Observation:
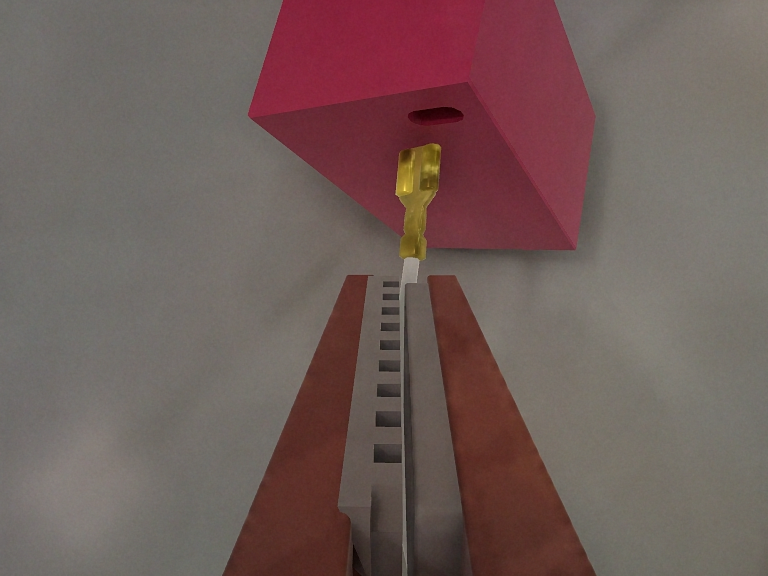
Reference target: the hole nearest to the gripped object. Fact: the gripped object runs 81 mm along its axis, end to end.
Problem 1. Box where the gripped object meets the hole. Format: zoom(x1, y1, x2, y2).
zoom(280, 60, 570, 350)
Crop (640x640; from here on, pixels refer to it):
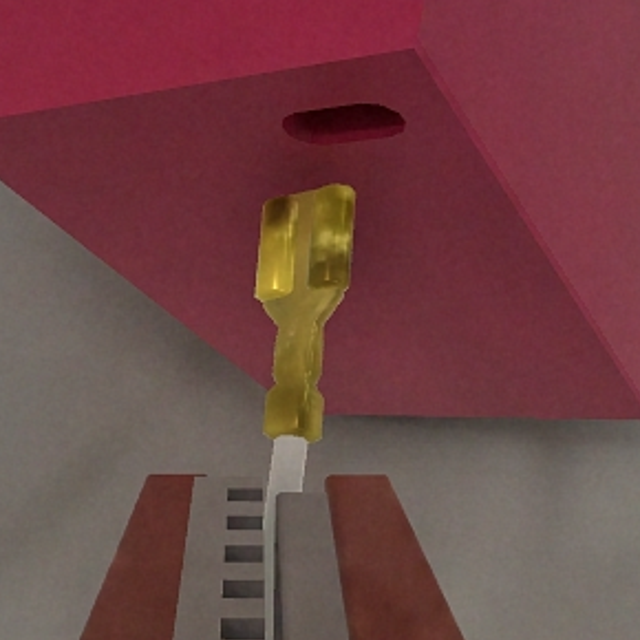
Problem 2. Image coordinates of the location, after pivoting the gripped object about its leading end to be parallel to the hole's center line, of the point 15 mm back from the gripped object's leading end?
(264,387)
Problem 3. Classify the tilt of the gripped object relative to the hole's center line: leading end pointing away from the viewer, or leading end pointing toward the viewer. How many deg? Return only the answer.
1 degree away
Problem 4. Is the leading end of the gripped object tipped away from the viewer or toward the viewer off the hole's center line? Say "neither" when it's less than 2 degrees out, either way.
neither
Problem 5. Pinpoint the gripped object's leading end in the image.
(308,190)
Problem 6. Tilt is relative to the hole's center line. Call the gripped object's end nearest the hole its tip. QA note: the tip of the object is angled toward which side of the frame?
Left
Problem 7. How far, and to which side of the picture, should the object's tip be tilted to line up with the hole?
10° to the right
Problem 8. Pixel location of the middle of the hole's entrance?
(342,125)
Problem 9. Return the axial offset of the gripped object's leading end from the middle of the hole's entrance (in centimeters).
0.16
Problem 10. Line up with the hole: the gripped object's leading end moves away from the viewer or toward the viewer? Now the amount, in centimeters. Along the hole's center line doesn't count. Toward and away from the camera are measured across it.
0.67 cm toward
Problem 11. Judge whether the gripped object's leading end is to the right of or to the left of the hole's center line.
Left
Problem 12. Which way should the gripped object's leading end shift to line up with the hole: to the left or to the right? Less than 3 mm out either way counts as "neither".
neither
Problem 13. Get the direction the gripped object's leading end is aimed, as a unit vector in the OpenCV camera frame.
[0.05, -0.97, 0.24]
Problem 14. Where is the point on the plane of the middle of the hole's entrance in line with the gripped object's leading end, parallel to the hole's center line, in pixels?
(313,170)
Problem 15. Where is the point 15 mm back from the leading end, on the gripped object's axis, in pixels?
(302,391)
